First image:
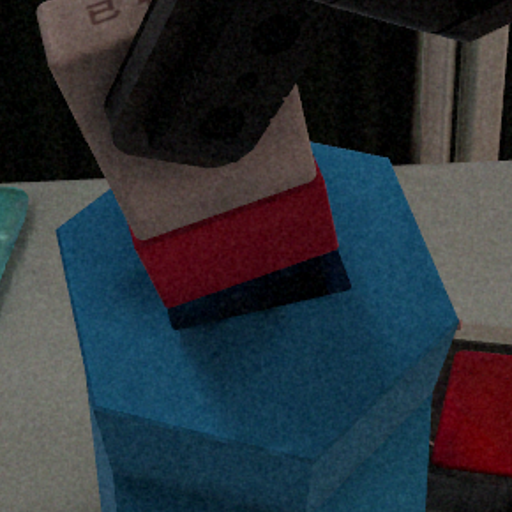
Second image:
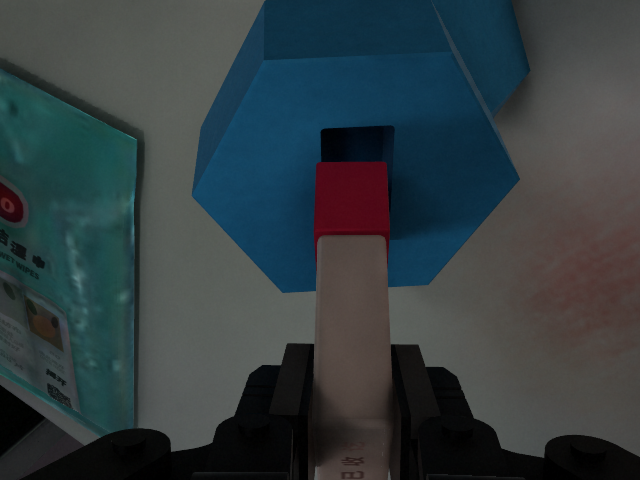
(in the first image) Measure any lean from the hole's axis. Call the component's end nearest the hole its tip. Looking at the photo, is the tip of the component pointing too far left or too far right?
It's pointing too far right.

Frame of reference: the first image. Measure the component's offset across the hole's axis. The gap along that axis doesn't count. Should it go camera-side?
Yes.

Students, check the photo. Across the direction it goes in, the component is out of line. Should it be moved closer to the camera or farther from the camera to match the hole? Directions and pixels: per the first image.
Closer

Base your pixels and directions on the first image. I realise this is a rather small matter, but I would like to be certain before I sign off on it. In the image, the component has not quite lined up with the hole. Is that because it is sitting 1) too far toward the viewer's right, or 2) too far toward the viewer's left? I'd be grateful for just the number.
2

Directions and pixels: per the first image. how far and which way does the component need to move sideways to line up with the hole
2.1 mm right

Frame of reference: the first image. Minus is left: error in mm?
-2.1 mm
